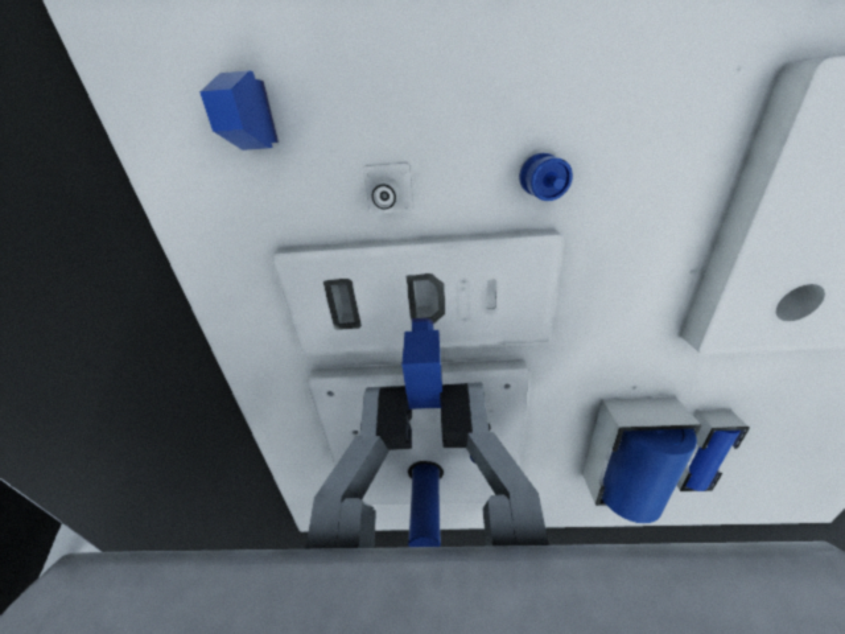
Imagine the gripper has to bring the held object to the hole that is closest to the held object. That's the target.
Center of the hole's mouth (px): (426, 300)
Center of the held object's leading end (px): (424, 335)
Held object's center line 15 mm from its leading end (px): (423, 362)
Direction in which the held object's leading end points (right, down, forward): [0.01, -0.58, 0.81]
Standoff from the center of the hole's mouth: 18.6 mm
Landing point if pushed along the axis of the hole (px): (425, 312)
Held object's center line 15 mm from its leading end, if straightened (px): (423, 359)

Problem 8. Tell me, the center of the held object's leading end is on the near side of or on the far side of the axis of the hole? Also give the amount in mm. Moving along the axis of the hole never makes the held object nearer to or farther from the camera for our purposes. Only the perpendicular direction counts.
6.1 mm to the far side

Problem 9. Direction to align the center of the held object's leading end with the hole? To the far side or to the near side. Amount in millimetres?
6.1 mm to the near side

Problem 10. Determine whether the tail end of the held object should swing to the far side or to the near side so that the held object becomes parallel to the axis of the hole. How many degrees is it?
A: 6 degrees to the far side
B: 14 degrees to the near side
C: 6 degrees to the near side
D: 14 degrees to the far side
C
